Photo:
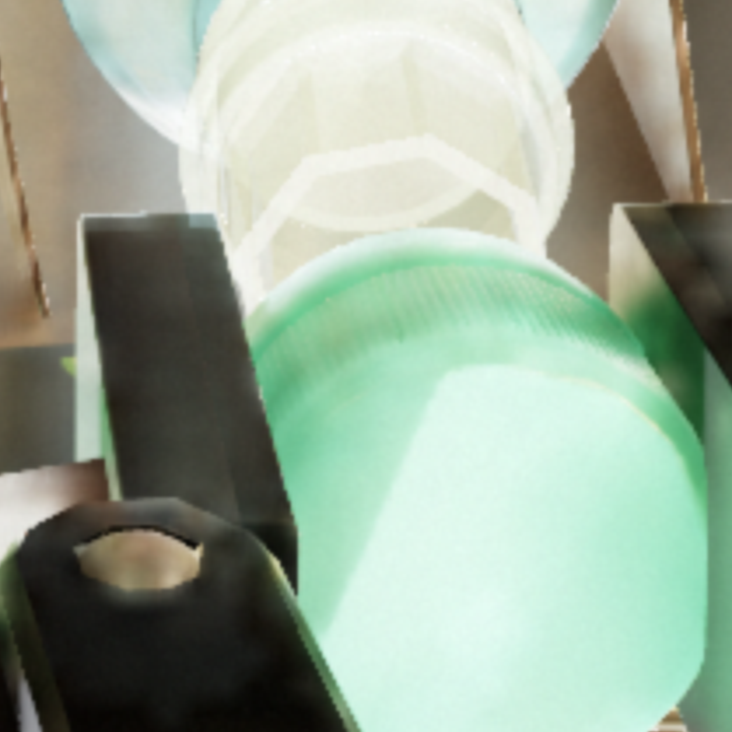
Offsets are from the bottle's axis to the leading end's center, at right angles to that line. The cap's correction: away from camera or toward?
Away from the camera.

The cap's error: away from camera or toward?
Toward the camera.

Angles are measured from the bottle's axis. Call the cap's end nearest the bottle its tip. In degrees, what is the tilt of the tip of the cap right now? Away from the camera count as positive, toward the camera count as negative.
+9°

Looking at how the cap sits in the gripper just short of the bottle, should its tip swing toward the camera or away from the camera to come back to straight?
Its tip should swing 9° toward the camera.

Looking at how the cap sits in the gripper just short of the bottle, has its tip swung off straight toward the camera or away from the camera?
Its tip has swung 9° away from the camera.

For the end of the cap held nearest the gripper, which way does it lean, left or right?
right

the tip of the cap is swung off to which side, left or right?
left
